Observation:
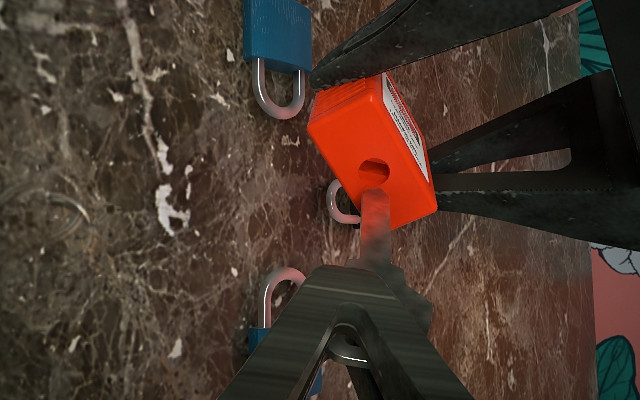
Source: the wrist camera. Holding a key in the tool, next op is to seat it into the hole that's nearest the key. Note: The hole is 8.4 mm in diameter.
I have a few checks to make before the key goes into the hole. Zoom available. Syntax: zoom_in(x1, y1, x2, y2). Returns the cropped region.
zoom_in(270, 110, 430, 270)
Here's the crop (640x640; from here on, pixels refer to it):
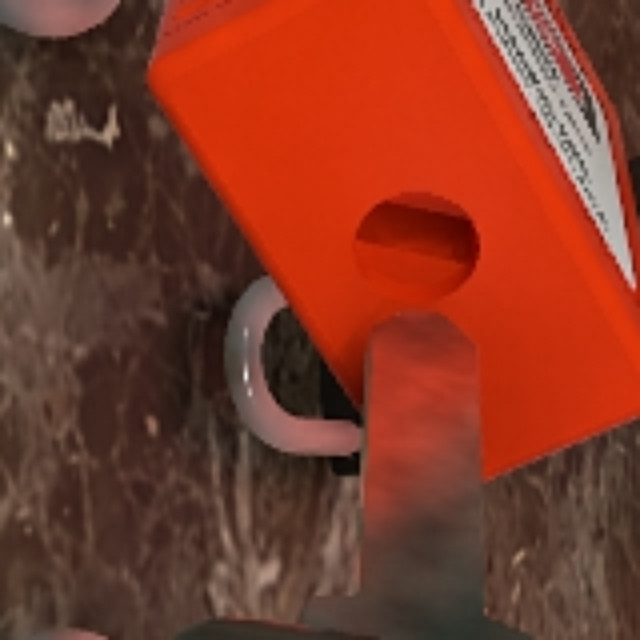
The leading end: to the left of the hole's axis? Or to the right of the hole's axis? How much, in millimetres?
0.4 mm right
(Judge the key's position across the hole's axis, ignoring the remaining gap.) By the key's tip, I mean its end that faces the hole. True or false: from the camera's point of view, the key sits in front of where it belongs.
False
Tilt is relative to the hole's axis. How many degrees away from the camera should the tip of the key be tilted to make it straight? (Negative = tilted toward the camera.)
4°
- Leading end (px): (422, 322)
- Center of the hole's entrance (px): (416, 248)
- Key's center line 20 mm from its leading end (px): (420, 516)
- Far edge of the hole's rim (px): (416, 303)
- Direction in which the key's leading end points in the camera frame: [0.09, -0.58, 0.81]
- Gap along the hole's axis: 1.6 mm
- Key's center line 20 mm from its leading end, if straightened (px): (423, 498)
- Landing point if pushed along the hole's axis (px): (422, 311)
